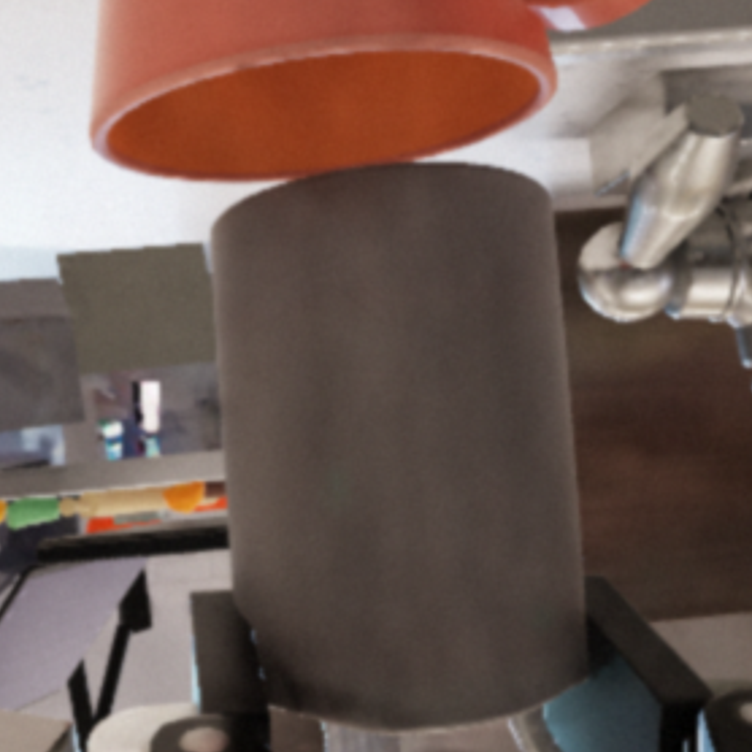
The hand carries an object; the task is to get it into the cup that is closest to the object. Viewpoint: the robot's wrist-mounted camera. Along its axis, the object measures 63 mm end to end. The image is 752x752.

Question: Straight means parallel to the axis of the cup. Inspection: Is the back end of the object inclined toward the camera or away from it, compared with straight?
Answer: The back end is inclined 6° toward the camera.
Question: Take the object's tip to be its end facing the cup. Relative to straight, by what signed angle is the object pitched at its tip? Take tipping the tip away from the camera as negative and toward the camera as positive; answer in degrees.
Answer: -6°
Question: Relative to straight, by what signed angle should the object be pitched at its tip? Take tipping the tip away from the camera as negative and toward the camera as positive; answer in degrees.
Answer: +6°
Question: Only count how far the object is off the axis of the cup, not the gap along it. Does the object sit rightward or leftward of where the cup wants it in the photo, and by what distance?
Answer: Rightward, 6 mm
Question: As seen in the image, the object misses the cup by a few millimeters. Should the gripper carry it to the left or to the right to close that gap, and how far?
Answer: To the left, 6 mm
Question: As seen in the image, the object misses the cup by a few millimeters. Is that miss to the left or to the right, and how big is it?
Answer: To the right, 6 mm
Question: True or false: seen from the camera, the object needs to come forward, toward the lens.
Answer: True
